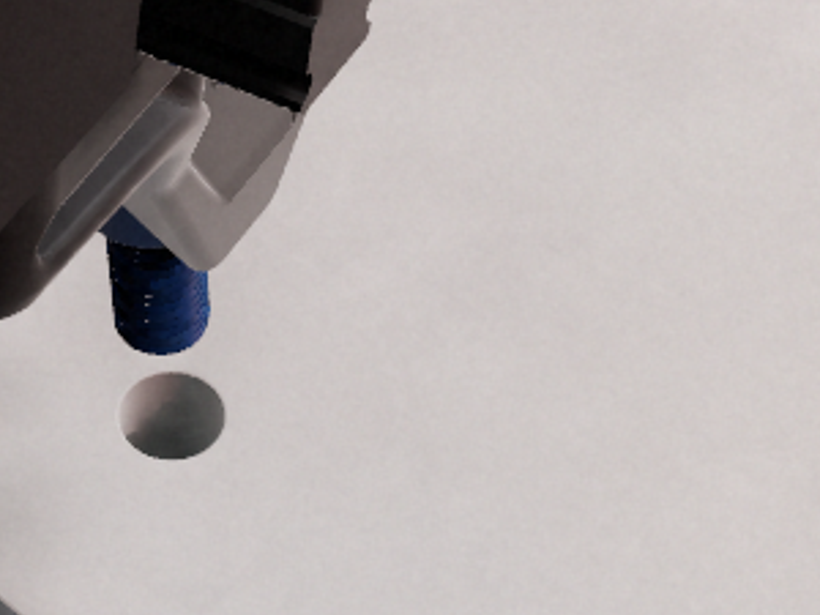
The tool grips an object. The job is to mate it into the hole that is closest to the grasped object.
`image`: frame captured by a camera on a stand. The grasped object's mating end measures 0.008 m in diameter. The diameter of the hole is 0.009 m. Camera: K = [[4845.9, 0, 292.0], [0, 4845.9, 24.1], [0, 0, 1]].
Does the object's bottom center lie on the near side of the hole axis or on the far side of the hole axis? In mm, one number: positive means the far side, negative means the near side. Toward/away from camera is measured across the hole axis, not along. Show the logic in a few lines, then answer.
Bottom at [162, 318], hole at [171, 415]
Gap along the axis ≈ 16.5 mm
Pushed straight in, it lands at [161, 431]
Its miss has a component of 15.8 px to the near side
Scale that way ≈ 9.59 px/mm
Offset = 15.8 / 9.59 = 1.6 mm
Answer: -1.6

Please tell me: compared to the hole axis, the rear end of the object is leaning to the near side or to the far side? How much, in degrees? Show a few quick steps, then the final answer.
If it were straight, the object would be seen about 36° from end-on
It's seen about 32° from end-on
Its rear end leans 36 - 32 = 4° to the near side, so its bottom points to the far side
Answer: 4° to the near side
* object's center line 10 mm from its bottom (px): [156, 253]
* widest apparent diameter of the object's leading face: 97 px
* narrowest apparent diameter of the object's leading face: 81 px
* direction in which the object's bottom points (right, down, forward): [0.02, 0.58, 0.81]
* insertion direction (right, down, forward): [-0.02, 0.63, 0.77]
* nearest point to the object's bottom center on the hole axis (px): [172, 302]
